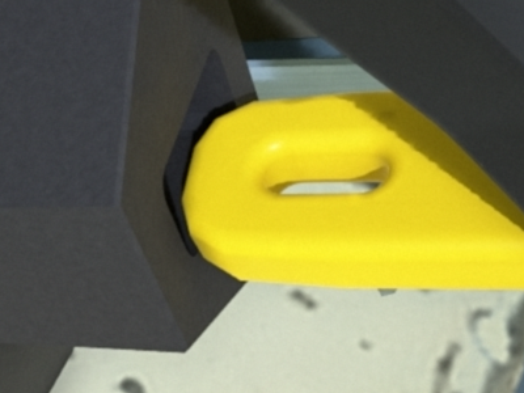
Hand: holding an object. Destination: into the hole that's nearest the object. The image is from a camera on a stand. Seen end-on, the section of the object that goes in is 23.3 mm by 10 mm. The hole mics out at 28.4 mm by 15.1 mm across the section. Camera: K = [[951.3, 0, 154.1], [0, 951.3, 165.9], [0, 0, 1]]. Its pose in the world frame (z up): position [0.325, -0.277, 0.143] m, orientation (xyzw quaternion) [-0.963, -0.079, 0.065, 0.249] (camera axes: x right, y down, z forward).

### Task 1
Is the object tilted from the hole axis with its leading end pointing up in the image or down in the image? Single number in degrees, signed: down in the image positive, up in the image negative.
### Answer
0

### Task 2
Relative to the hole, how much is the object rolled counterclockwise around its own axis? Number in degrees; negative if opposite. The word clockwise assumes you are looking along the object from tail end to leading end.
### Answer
11

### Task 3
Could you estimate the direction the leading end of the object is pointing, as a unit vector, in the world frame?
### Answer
[-0.96, 0.00, -0.29]

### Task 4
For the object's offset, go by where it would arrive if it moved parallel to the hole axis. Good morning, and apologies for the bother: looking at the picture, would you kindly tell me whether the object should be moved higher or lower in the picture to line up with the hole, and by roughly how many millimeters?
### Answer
Higher, by 5.2 mm

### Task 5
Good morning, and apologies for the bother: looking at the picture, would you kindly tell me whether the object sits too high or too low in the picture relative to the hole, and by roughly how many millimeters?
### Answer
Too low, by 5.2 mm

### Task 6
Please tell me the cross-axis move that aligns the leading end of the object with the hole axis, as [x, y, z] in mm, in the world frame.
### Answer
[0.4, 6.9, -1.3]

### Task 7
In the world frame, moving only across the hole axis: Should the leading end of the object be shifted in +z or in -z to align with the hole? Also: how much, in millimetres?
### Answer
-z, 1.3 mm

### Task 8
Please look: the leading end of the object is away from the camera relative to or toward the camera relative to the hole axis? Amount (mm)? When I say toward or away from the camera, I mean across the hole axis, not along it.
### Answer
Toward, 4.6 mm

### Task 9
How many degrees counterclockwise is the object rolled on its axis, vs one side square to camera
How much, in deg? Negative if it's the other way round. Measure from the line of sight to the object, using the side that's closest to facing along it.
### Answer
-34
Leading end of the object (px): (195, 189)
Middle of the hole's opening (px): (204, 149)
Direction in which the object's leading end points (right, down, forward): [-0.91, 0.02, 0.41]

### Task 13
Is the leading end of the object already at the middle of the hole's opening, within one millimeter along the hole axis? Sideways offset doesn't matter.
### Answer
Yes
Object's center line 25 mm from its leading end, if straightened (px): (391, 185)
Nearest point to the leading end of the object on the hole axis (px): (207, 149)
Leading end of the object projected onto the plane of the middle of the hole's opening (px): (192, 189)
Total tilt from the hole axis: 0 degrees
